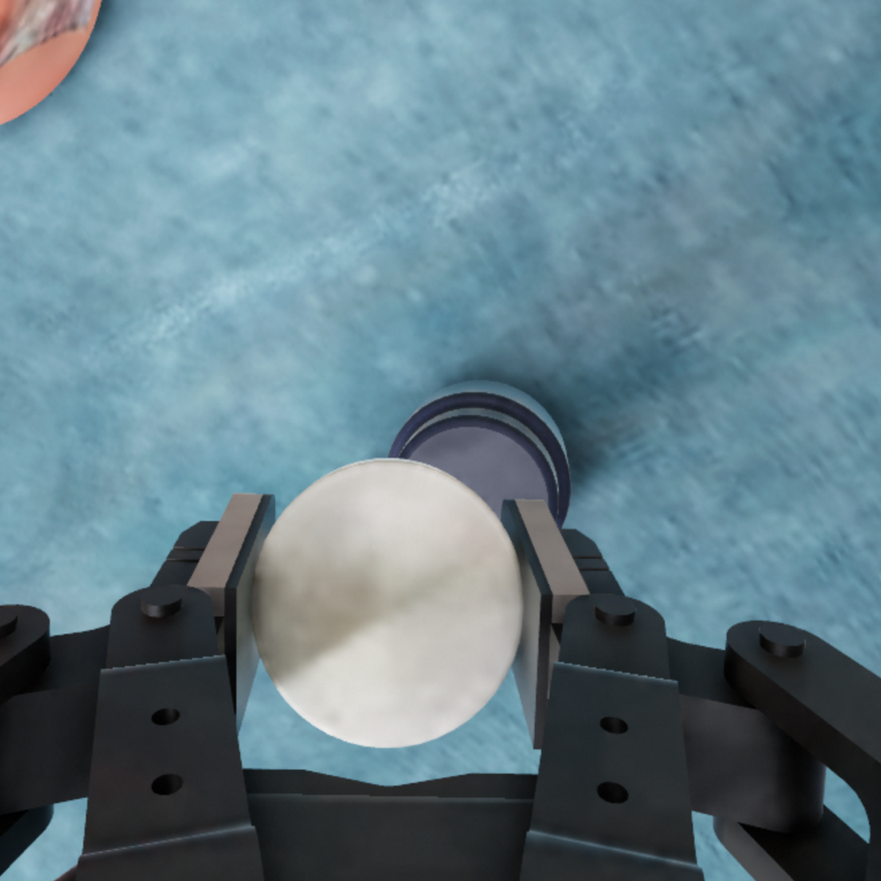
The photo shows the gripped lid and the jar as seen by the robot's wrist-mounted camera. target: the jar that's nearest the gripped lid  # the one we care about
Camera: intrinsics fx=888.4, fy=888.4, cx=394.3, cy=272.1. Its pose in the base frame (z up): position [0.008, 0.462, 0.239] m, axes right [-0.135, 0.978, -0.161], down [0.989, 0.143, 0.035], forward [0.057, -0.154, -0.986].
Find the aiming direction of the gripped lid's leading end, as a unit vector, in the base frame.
[0.23, -0.14, -0.96]
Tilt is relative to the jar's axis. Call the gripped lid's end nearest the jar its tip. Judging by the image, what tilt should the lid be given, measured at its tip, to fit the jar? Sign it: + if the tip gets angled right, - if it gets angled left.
5°
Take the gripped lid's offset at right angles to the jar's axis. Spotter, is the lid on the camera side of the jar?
No
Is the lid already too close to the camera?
No
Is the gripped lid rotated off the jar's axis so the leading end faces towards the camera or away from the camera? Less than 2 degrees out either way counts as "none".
away
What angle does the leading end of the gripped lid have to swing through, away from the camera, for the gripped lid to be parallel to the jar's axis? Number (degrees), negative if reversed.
-15
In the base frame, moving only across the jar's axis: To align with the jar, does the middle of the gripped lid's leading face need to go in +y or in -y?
+y
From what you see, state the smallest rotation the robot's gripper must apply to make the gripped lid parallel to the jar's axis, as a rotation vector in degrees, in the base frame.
[8, 13, 0]
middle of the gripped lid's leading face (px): (387, 586)
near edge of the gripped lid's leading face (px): (428, 464)
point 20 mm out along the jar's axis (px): (462, 535)
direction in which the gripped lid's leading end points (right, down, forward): [-0.01, 0.17, 0.98]
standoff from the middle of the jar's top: 39 mm
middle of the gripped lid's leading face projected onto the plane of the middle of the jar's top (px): (420, 512)
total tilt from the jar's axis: 16 degrees
